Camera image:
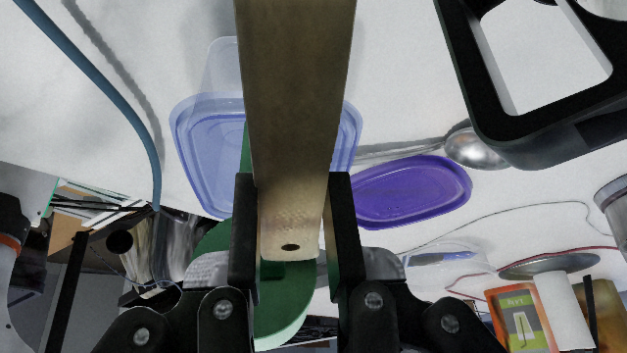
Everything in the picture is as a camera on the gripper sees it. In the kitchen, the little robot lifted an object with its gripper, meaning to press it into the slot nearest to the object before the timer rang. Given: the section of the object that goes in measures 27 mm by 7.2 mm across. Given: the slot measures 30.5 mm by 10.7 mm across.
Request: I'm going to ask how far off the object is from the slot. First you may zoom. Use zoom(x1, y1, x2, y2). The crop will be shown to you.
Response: zoom(180, 100, 410, 330)
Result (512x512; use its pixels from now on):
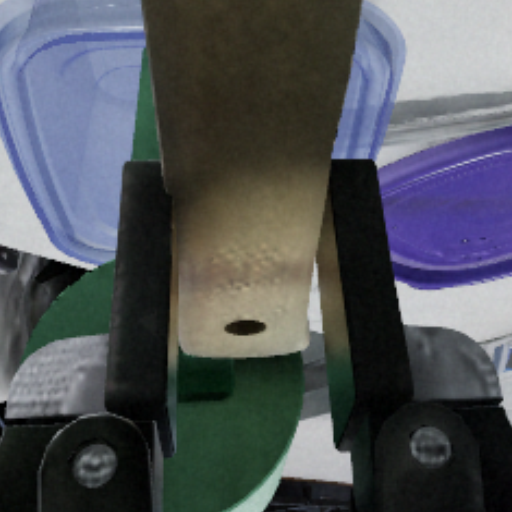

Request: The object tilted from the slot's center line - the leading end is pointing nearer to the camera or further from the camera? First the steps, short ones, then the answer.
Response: If it were straight, the object would be seen about 17° from end-on
It's seen about 20° from end-on
Its rear end leans 20 - 17 = 3° further from the camera, so its leading end points nearer to the camera
Answer: Nearer

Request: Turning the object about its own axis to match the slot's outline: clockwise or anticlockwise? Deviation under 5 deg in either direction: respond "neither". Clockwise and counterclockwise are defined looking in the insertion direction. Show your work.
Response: Across its leading end, its midline runs from (203, 346) to (287, 343)
Matched to the slot, that would run from (203, 346) to (287, 342)
So it's rolled about 0°
Answer: neither

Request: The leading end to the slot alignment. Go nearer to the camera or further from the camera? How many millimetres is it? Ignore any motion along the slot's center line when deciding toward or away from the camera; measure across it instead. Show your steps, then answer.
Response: Leading end at (245, 344), slot at (162, 378)
Gap along the axis ≈ 2.6 mm
Pushed straight in, it lands at (245, 348)
Its miss has a component of 19.3 px further from the camera
Scale that way ≈ 4.58 px/mm
Offset = 19.3 / 4.58 = 4.2 mm
Answer: Nearer, 4.2 mm

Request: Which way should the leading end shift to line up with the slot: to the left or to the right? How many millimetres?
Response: Left, 18.2 mm
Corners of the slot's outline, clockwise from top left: (90, 357), (233, 350), (235, 399), (87, 407)
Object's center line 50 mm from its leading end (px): (249, 237)
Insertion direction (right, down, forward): [-0.07, 0.49, 0.87]
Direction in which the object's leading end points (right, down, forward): [-0.06, 0.53, 0.85]
